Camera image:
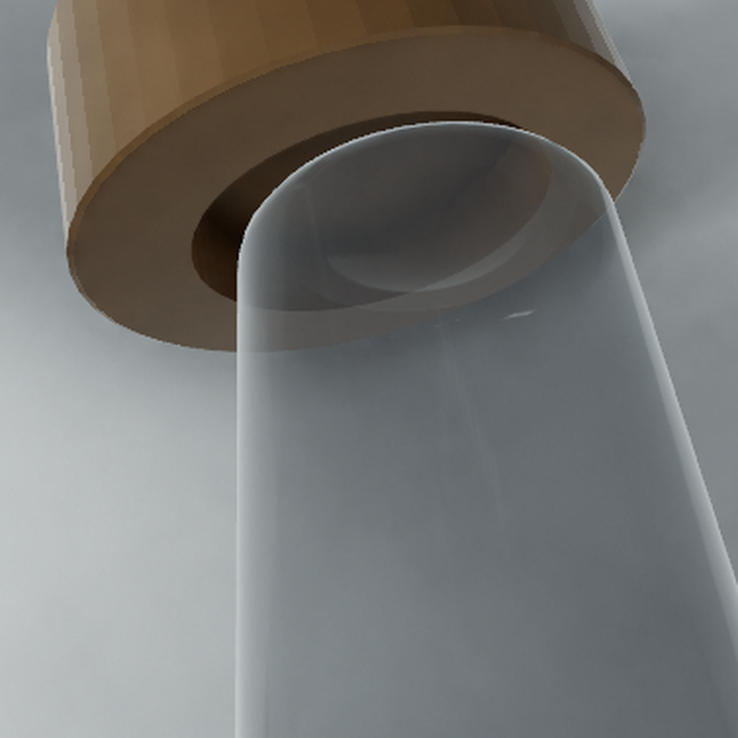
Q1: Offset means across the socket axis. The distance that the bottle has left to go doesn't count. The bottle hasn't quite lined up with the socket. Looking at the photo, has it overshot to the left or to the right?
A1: It has overshot to the right.
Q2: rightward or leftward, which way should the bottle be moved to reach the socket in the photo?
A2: leftward
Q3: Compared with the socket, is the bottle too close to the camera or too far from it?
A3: Too close
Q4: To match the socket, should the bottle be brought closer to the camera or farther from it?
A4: Farther
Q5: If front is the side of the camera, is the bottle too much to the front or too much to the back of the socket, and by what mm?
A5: Too much to the front, 3.6 mm.
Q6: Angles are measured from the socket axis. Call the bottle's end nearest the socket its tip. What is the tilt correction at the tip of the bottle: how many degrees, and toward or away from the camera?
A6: 9° toward the camera
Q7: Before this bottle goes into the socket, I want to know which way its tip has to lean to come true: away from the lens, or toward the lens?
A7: Toward the lens
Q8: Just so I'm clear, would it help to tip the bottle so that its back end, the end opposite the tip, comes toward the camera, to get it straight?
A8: No
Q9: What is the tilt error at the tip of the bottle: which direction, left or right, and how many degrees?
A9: Right, 7°
